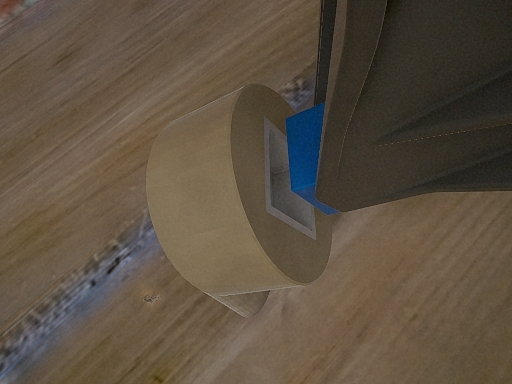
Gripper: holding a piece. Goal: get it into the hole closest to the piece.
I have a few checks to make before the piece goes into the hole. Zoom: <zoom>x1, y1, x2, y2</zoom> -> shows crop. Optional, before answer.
<zoom>190, 50, 410, 270</zoom>
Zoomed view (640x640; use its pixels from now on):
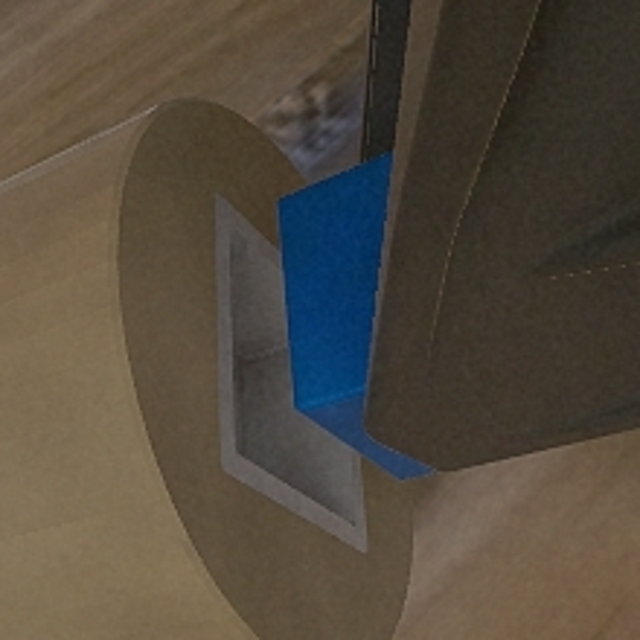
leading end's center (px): (338, 345)
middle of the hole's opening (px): (295, 380)
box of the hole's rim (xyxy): [228, 222, 356, 527]
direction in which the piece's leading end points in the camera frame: [-0.83, 0.26, 0.50]
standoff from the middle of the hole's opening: 7 mm
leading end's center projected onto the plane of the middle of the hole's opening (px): (279, 363)
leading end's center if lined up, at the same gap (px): (353, 363)
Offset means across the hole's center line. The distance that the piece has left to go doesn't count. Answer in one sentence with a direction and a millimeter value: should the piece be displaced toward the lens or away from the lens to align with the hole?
It should be displaced 3 mm away from the lens.
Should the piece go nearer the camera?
No
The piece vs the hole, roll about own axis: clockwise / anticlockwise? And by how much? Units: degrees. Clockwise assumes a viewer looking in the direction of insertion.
anticlockwise, 2°
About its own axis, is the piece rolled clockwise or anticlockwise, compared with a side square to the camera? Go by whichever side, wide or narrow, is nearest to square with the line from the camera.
clockwise
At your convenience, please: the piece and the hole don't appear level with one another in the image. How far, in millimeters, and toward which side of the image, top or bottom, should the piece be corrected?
Toward the bottom, 2 mm
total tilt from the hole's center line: 1°
